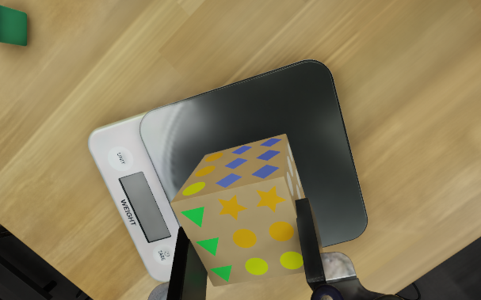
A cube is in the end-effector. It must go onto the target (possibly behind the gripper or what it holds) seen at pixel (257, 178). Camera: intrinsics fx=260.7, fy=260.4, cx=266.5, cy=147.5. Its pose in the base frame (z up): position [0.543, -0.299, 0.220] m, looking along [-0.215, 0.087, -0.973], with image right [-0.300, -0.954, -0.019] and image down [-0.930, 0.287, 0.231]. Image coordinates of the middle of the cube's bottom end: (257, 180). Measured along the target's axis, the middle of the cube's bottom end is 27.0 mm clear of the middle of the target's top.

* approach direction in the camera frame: [0.02, -0.23, 0.97]
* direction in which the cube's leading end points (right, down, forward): [0.08, -0.39, 0.92]
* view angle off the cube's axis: 31°
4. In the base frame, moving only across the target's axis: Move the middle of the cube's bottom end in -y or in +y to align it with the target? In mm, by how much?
+y, 4.4 mm
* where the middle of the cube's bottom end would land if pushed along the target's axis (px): (259, 168)
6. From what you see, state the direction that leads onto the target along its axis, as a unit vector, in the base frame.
[0.00, 0.00, -1.00]
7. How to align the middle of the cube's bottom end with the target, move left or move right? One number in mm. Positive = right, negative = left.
-0.6
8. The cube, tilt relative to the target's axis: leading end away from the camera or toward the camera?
toward
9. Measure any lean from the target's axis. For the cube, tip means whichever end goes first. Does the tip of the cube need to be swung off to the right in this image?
No.
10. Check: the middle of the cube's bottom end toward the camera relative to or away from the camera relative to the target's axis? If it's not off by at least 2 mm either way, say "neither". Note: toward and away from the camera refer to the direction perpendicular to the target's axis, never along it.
toward
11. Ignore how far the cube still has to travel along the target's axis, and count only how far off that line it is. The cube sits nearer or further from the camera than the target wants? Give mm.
Nearer, 8.7 mm.
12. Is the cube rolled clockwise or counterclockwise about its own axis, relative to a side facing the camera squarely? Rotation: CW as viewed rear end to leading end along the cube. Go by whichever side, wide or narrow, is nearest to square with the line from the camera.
counterclockwise
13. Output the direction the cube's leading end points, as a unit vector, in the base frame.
[0.14, -0.11, -0.98]
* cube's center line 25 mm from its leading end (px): (252, 202)
